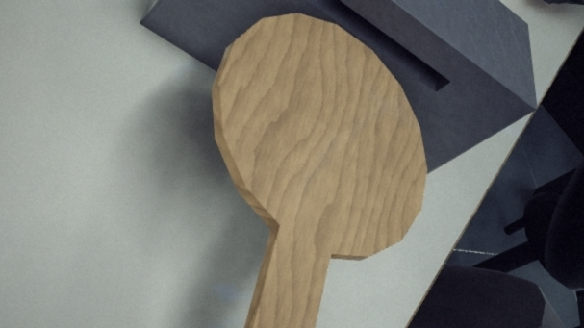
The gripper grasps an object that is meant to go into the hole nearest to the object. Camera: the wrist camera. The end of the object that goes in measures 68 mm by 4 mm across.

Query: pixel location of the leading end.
(350, 39)
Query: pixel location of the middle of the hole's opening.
(358, 25)
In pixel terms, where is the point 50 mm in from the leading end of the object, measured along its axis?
(315, 182)
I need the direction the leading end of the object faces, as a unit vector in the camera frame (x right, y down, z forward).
[0.22, -0.82, 0.53]
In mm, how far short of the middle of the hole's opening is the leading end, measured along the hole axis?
5 mm
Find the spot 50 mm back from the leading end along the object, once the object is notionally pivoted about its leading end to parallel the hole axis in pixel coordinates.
(335, 173)
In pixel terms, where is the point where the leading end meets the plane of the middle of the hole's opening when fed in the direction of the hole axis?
(351, 29)
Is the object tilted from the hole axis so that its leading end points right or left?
Right
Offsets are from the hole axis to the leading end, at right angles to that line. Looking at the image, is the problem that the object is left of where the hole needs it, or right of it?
It's left of it.
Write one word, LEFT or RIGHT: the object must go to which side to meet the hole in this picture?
RIGHT
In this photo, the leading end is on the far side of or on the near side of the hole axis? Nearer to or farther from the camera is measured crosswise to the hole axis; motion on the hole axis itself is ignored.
Far side
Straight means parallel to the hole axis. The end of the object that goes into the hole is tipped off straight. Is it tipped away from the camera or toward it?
toward
